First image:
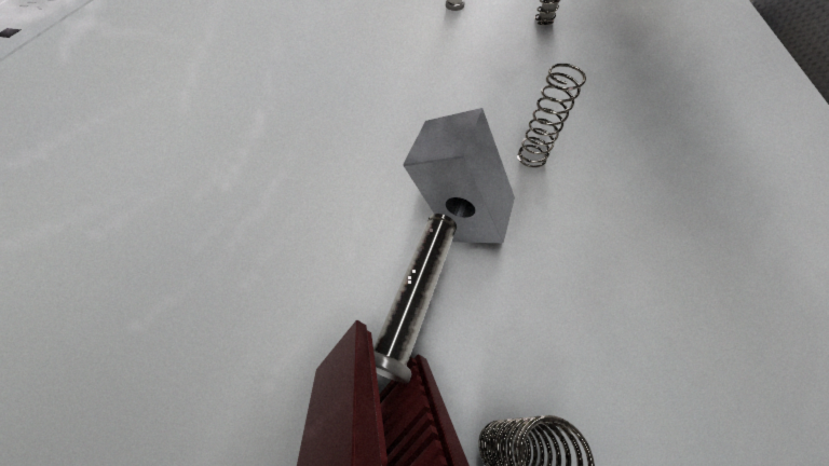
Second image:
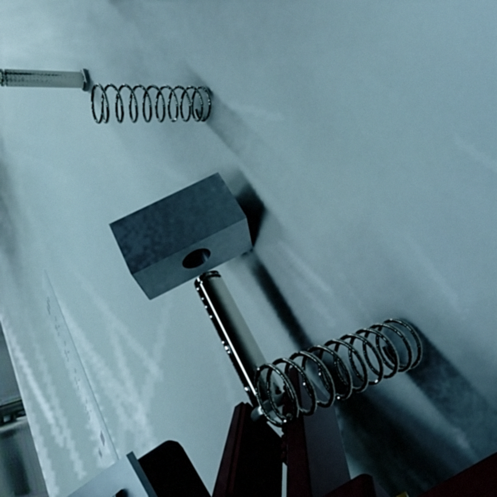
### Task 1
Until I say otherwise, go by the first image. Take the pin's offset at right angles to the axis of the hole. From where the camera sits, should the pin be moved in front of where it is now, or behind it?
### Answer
in front

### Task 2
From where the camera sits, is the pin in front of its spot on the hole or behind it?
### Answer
behind

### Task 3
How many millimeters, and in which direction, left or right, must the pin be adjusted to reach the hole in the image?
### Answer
4.5 mm, right

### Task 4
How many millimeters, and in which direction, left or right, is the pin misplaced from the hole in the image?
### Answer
4.5 mm, left

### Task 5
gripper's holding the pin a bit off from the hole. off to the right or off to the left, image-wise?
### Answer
to the left
